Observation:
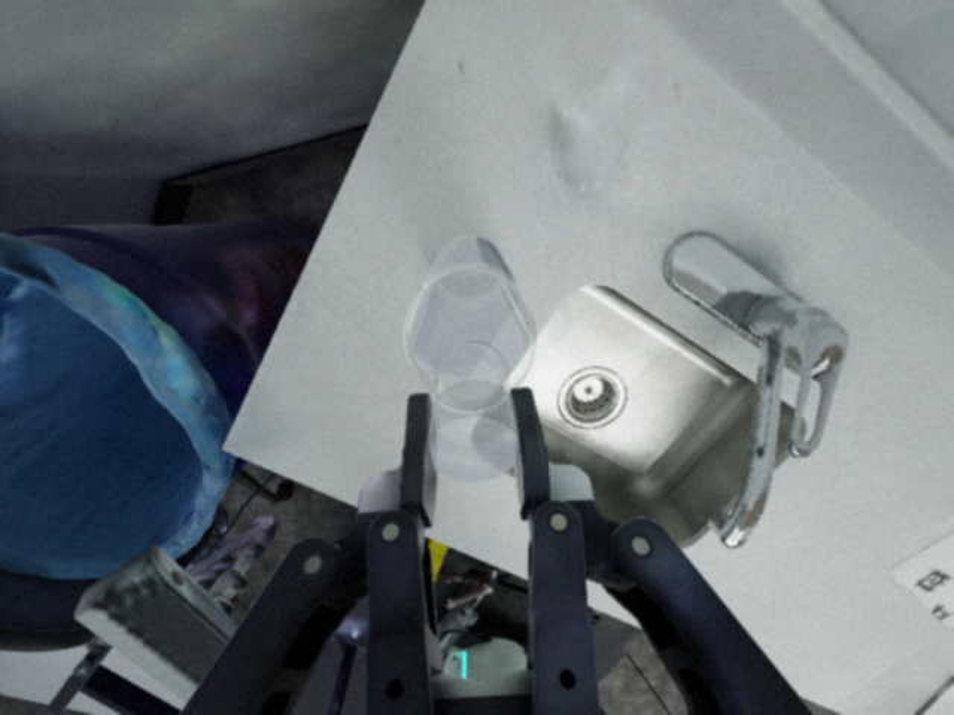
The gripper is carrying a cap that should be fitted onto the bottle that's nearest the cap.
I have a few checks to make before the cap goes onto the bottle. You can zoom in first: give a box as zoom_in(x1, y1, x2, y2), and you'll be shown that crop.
zoom_in(380, 310, 570, 500)
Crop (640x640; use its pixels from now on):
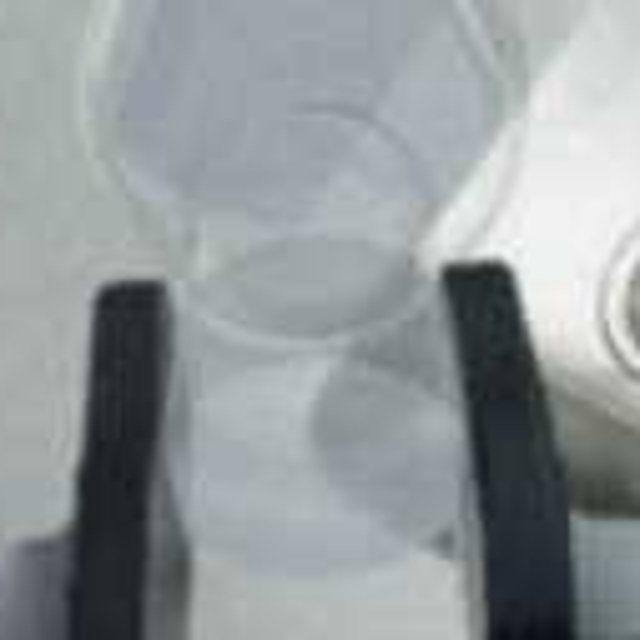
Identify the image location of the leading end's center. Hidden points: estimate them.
(313,349)
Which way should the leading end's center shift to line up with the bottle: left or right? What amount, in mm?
0.5 mm left
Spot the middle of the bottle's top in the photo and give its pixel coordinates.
(306,225)
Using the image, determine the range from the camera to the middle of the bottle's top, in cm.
16.3 cm
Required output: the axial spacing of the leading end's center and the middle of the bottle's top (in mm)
29.8
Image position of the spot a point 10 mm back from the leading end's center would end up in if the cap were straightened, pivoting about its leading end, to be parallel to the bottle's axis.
(314,402)
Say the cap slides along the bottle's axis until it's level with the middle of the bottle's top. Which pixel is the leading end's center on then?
(310,227)
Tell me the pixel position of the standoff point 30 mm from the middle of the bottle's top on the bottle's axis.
(308,348)
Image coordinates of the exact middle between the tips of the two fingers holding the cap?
(311,321)
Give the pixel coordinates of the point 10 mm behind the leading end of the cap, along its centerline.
(316,418)
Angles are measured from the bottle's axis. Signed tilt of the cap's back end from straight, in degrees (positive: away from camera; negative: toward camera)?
+11°
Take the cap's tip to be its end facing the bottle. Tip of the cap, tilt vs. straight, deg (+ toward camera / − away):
11°
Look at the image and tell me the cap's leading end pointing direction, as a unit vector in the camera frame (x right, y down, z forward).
[-0.03, -0.54, 0.84]
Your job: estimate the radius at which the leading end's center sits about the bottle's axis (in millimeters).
0.6
